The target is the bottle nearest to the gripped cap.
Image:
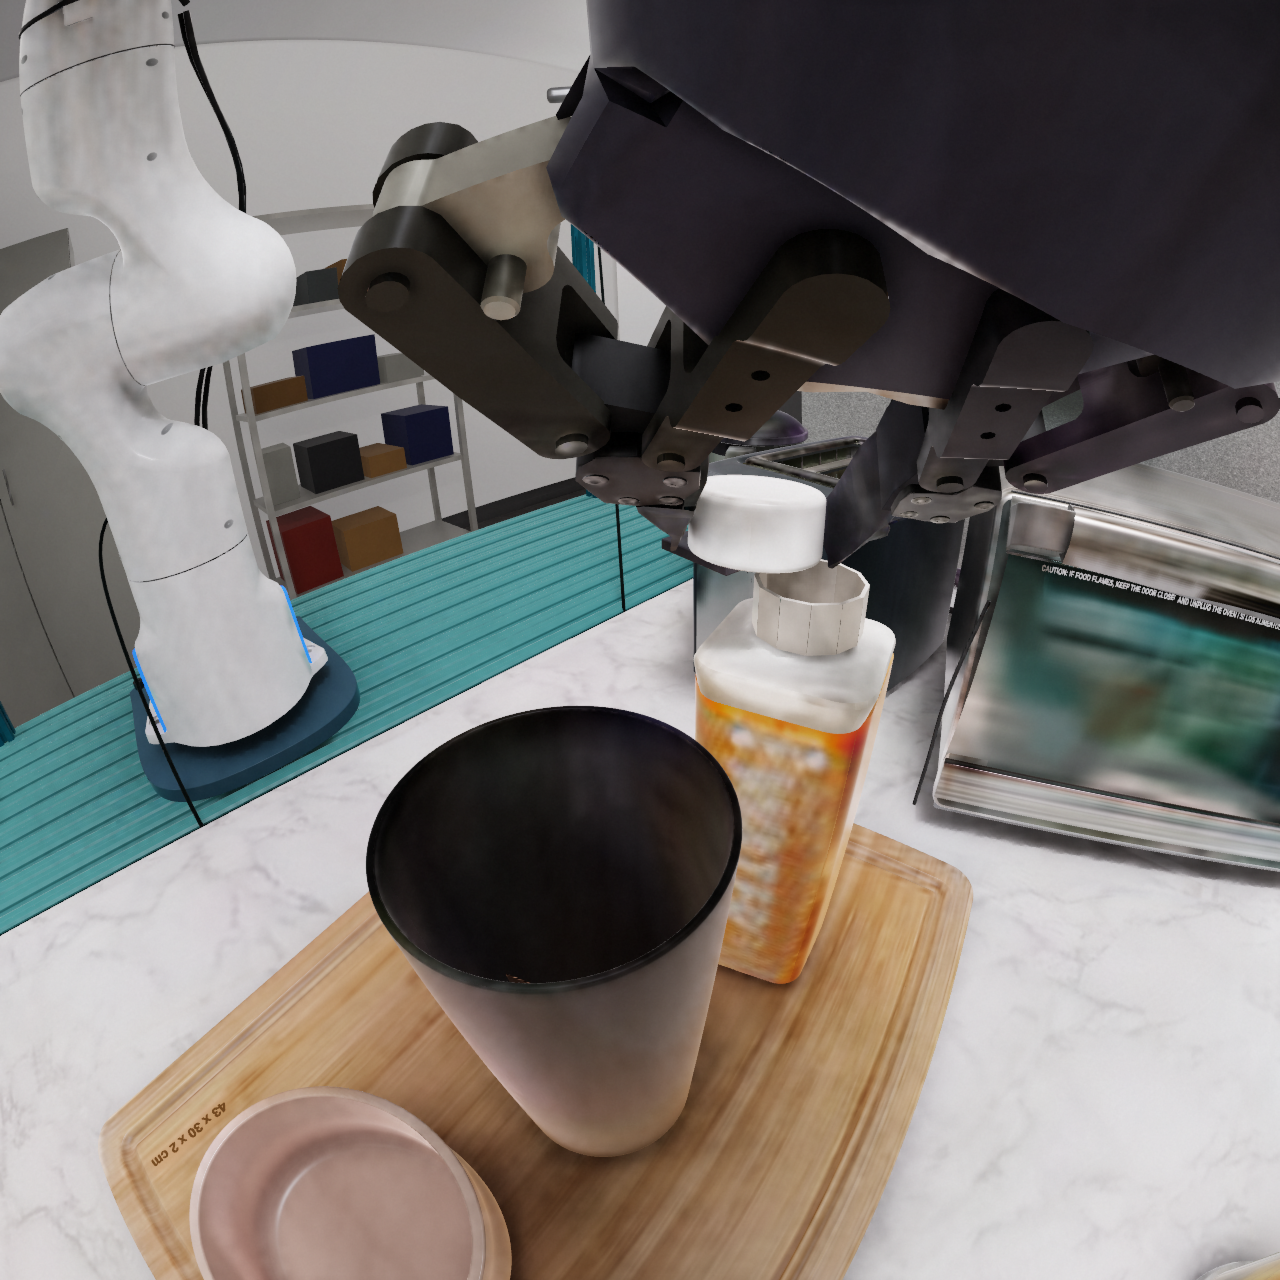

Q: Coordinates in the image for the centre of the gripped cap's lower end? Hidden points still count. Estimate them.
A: (754, 551)

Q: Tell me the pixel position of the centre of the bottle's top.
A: (812, 579)

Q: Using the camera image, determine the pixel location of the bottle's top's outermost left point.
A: (754, 575)

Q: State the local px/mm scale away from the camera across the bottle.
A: 1.3

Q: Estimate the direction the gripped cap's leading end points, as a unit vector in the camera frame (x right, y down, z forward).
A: [-0.03, 0.90, 0.44]

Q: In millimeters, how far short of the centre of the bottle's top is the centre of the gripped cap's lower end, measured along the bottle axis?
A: 8.2 mm

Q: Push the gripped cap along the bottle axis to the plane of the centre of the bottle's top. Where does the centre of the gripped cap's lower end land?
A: (753, 575)

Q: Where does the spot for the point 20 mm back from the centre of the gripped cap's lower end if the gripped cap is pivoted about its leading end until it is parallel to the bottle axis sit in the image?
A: (757, 490)

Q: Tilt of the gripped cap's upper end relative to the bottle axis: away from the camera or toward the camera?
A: Away

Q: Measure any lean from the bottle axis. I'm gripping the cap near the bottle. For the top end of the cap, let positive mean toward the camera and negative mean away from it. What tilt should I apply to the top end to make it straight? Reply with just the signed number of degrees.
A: 5

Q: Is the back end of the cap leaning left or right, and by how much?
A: Right, 3°

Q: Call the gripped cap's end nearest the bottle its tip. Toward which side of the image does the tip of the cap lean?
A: Left

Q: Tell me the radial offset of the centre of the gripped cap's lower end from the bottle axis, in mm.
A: 18.7 mm
